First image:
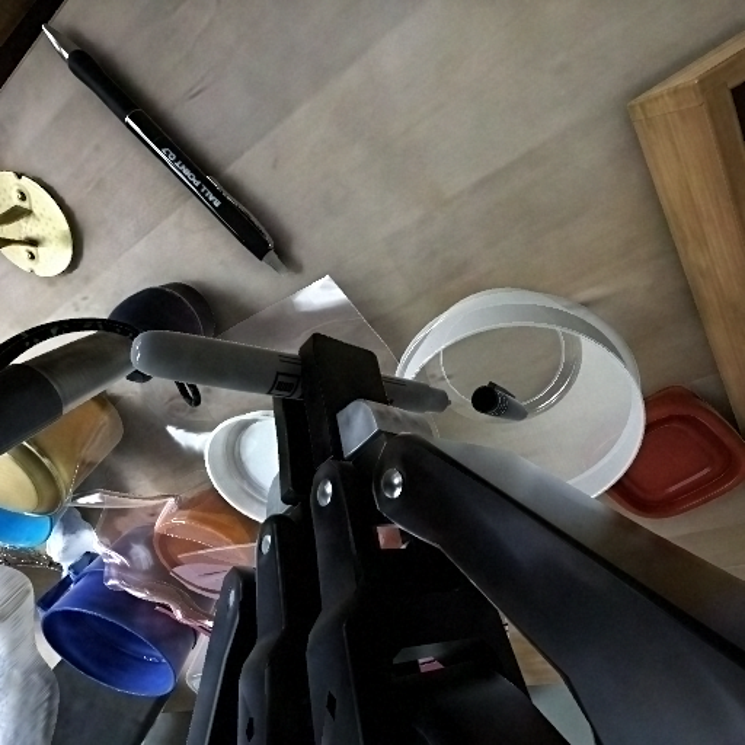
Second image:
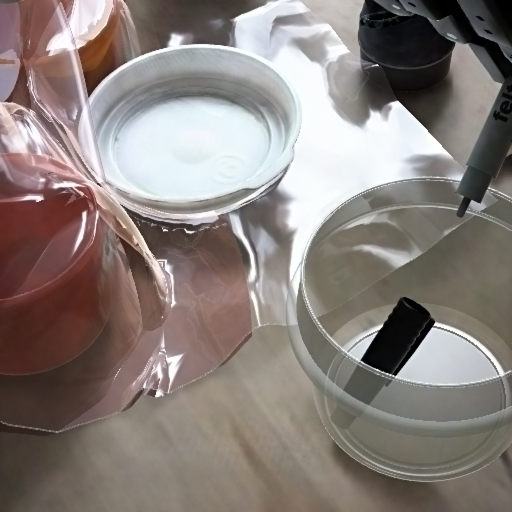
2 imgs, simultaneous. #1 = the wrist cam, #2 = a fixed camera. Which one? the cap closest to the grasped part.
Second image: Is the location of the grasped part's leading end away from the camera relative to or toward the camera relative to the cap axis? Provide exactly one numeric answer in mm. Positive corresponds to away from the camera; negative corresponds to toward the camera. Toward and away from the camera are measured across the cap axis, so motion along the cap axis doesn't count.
-4.8
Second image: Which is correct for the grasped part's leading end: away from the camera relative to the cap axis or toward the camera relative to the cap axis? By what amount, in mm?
4.8 mm toward
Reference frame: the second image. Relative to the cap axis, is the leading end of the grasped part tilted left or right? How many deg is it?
8 degrees right
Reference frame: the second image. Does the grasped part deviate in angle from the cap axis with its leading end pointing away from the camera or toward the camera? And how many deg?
7 degrees toward
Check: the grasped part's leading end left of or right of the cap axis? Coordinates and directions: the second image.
left
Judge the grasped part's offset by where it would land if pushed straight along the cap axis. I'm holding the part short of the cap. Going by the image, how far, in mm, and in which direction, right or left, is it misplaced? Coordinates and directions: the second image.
4.7 mm, left
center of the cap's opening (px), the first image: (484, 399)
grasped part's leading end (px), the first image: (450, 402)
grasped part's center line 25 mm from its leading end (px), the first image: (404, 395)
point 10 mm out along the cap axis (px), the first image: (474, 395)
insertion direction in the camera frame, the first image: [0.61, 0.20, 0.77]
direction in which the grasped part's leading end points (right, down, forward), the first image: [0.74, 0.15, 0.65]
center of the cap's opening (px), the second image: (416, 306)
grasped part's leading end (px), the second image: (458, 217)
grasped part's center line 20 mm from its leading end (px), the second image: (484, 162)
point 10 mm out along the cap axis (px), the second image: (432, 282)
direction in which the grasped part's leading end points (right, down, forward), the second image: [-0.41, 0.90, 0.11]
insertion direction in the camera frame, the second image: [-0.51, 0.83, 0.25]
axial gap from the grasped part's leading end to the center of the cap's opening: 34.2 mm
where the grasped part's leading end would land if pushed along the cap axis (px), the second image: (403, 301)
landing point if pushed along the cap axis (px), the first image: (485, 414)
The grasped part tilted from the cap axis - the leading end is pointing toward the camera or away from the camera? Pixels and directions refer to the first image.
toward
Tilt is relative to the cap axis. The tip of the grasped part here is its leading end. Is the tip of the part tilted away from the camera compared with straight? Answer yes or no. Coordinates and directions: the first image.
no
